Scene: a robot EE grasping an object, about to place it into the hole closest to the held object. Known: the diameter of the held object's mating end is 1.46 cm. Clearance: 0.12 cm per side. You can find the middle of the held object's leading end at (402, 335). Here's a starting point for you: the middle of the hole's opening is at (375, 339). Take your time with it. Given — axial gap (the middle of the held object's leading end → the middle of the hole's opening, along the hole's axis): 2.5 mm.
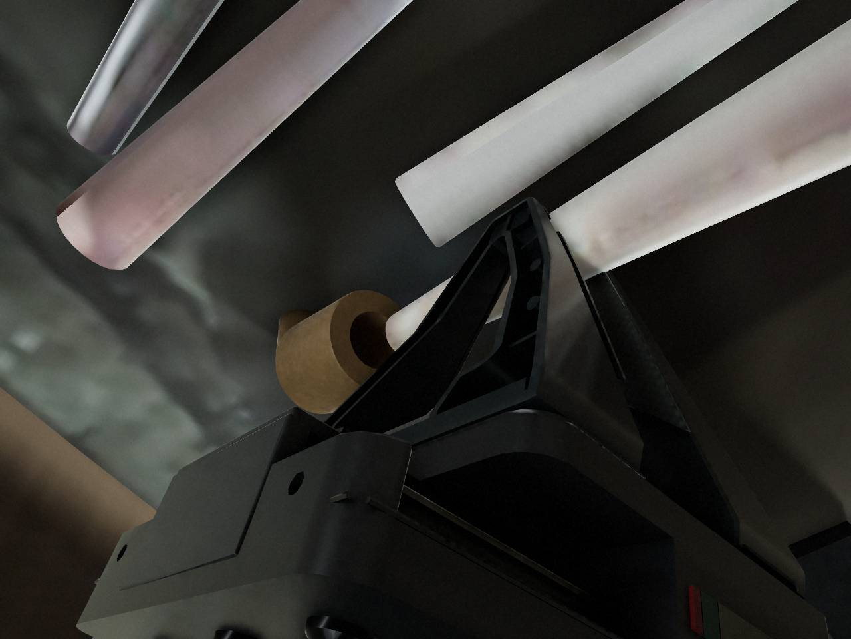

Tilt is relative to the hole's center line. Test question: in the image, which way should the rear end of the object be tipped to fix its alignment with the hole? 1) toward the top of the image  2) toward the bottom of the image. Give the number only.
2

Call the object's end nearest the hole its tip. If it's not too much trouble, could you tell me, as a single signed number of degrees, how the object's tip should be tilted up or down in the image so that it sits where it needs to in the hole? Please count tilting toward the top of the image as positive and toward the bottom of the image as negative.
+3°

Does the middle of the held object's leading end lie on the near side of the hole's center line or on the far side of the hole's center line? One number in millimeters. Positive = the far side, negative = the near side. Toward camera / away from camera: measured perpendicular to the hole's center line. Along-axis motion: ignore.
7.5

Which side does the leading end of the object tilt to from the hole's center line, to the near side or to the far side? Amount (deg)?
near side, 3°

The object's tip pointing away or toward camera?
toward
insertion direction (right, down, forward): [-0.62, 0.29, 0.72]
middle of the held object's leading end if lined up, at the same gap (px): (380, 337)
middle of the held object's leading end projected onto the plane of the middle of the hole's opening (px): (396, 338)
